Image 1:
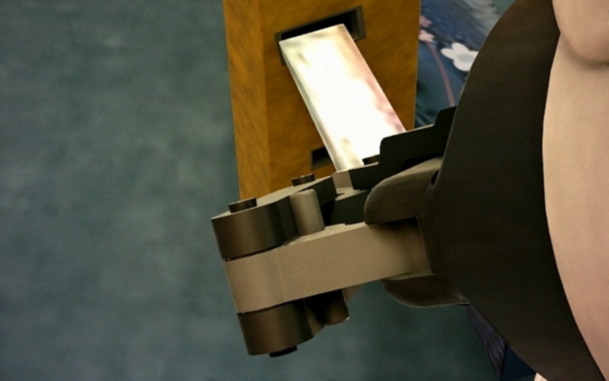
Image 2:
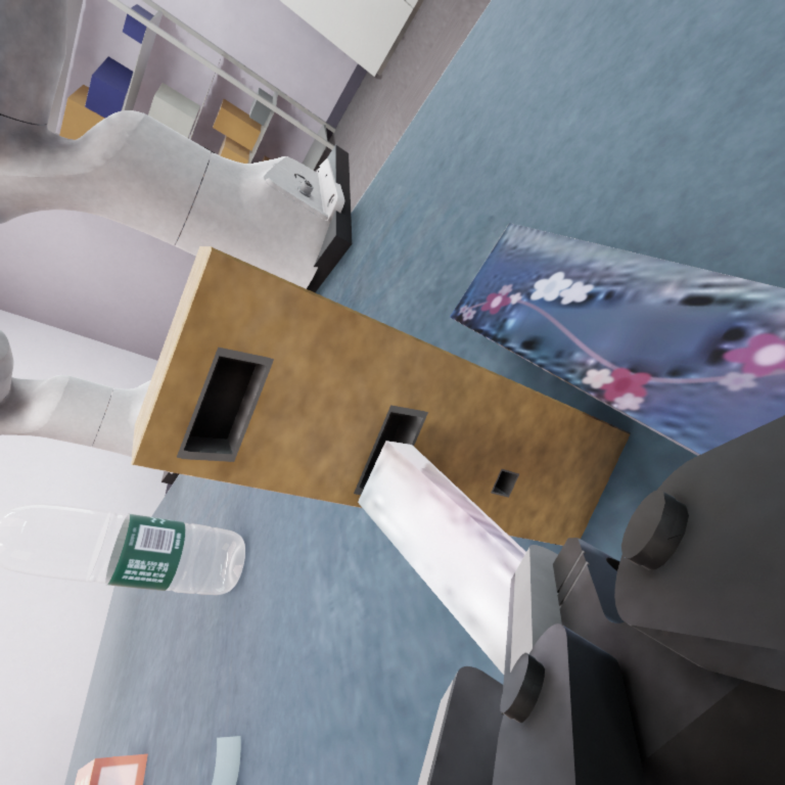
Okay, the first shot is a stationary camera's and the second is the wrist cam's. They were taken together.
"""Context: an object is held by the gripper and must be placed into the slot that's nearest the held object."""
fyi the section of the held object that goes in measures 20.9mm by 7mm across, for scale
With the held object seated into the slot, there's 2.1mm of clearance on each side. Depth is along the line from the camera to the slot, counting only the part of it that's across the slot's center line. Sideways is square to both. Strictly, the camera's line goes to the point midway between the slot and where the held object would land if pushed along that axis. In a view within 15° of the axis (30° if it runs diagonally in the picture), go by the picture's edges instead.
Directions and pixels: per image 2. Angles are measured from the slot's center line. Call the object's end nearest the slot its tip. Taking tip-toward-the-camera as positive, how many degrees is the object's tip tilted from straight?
9 degrees
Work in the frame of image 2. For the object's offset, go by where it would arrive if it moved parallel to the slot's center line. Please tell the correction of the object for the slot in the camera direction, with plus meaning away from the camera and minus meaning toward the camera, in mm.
+1 mm
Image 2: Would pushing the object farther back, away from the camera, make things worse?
No
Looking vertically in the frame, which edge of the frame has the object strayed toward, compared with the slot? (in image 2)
The bottom edge
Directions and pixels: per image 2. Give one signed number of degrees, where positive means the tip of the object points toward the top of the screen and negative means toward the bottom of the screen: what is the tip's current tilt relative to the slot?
2
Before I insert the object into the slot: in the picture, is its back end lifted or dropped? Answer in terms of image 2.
Dropped
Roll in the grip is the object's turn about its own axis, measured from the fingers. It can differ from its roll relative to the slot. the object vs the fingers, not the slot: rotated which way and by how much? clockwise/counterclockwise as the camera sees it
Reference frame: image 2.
counterclockwise, 2°
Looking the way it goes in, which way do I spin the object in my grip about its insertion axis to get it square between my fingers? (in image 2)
Clockwise
